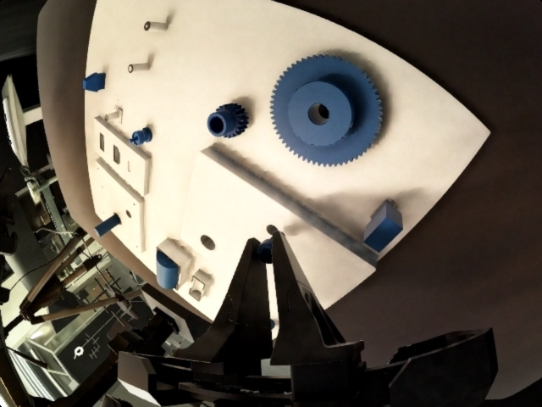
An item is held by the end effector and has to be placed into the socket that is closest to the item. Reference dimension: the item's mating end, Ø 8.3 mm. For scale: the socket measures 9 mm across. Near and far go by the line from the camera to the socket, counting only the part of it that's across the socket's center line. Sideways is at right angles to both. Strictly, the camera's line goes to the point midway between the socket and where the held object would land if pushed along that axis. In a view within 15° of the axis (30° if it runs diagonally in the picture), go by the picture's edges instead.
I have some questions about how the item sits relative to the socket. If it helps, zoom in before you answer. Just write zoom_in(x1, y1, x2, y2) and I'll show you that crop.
zoom_in(210, 190, 310, 290)
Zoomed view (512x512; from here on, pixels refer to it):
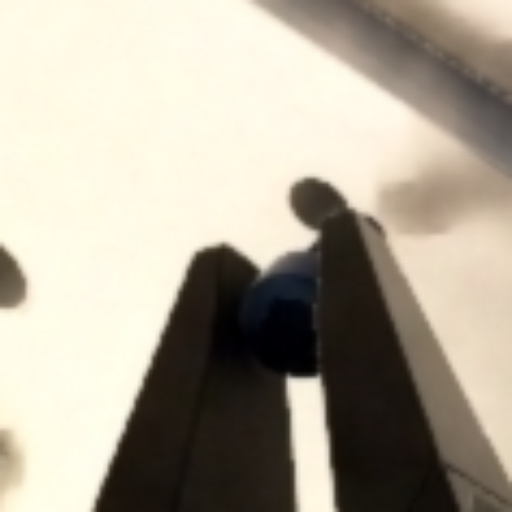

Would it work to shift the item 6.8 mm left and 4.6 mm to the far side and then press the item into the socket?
No. Swing the item's tail end 18 degrees to the far side, pivoting on its leading end. Then make that move, and slide it straight in.

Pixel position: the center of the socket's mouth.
(318, 206)

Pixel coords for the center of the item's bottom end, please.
(356, 239)

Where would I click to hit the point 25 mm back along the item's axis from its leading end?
(301, 316)

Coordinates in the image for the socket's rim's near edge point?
(332, 186)

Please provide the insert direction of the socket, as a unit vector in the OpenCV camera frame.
[0.42, -0.46, 0.78]

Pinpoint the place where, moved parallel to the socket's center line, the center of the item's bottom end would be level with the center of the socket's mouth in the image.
(373, 215)
